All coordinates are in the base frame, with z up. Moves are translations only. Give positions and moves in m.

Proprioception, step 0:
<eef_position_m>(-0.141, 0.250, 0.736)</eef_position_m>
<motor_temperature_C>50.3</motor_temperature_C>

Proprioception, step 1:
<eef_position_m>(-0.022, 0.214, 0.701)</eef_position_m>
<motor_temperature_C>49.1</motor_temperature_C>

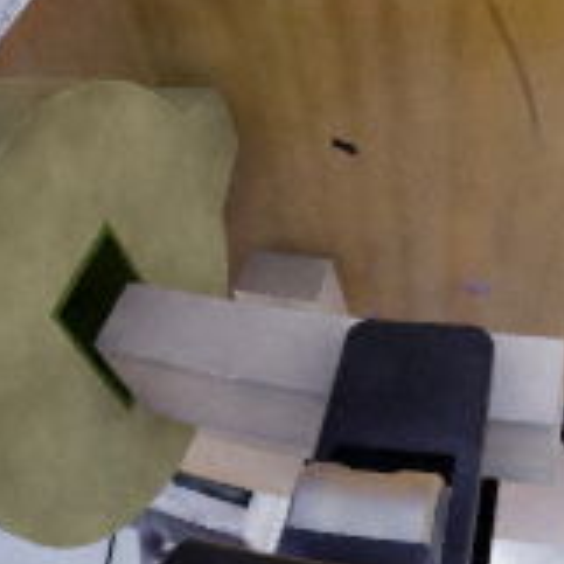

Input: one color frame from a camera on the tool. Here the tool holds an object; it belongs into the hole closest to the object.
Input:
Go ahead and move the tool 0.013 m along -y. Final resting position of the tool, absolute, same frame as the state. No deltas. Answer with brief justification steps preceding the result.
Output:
Now at (-0.022, 0.214, 0.701)
Move by (0.000, -0.013, 0.000)
x: -0.022 + 0.000 = -0.022
y: 0.214 - 0.013 = 0.201
z: 0.701 + 0.000 = 0.701
=> (-0.022, 0.201, 0.701)
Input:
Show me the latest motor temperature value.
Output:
49.1 C
